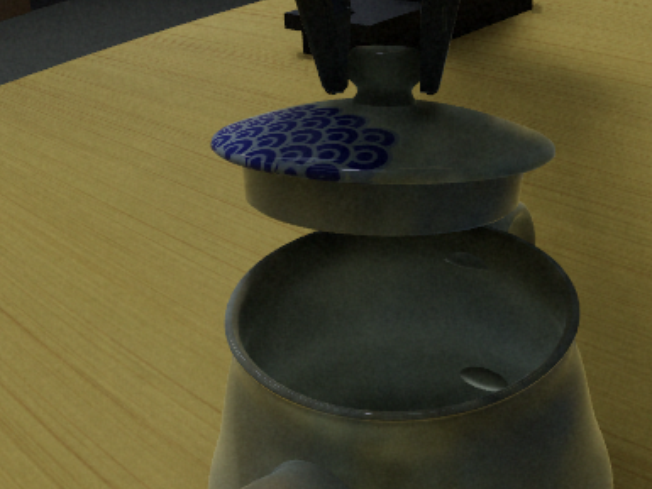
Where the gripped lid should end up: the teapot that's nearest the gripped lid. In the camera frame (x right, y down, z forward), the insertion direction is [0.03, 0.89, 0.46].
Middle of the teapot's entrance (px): [401, 298]
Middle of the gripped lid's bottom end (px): [382, 197]
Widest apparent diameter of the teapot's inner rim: 332 px
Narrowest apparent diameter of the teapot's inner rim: 188 px
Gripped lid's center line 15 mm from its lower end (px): [383, 118]
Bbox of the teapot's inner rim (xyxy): [236, 220, 567, 408]
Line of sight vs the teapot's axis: 56°
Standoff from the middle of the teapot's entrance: 1.07 cm
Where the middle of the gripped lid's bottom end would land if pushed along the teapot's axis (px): [384, 246]
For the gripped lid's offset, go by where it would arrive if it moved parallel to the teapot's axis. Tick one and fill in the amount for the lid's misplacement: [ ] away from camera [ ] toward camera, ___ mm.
Away from camera, 18.3 mm
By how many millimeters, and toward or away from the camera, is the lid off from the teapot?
18.3 mm away from the camera.
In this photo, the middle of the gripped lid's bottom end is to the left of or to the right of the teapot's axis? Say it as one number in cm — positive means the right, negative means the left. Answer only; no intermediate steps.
-0.26
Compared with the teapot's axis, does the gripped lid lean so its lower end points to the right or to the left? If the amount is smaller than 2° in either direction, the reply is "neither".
Left
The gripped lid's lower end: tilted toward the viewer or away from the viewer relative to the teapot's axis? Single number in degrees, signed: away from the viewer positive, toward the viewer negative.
-12
